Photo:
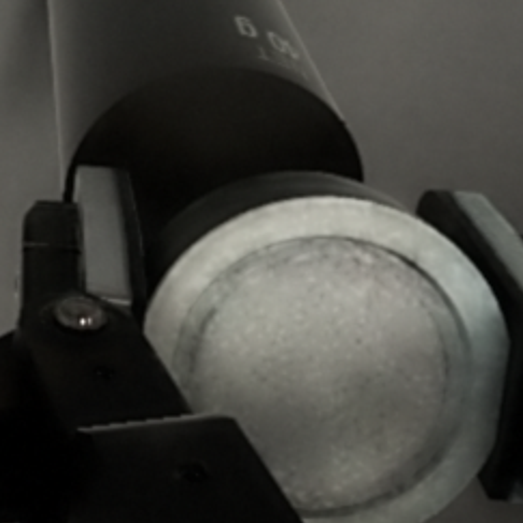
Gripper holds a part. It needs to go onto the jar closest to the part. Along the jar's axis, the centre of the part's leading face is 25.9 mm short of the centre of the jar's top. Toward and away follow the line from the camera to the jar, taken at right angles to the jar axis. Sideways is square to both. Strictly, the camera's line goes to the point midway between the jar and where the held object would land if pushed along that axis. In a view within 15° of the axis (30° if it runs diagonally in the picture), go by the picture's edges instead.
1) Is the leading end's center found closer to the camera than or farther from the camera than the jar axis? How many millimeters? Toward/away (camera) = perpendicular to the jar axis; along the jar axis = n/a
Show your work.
Leading end at (290, 338), jar at (211, 200)
Gap along the axis ≈ 25.9 mm
Pushed straight on, it lands at (252, 221)
Its miss has a component of 31.6 px farther from the camera
Scale that way ≈ 6.22 px/mm
Offset = 31.6 / 6.22 = 5.1 mm
Final answer: Farther, 5.1 mm

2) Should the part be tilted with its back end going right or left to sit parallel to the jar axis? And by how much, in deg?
Left, 6°

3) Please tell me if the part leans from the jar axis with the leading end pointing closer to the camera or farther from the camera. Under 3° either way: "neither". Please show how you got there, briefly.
Leading end at (290, 338)
10 mm back along its center line: (312, 369)
If it were straight, that would be at (308, 393)
The difference has a component of 19.5 px closer to the camera
At about 7.14 px/mm, that's 19.5 / 7.14 = 2.7 mm
Its back end leans asin(2.7 / 10) = 16° that way, so its leading end points farther from the camera
Final answer: Farther
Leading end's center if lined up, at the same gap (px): (243, 313)
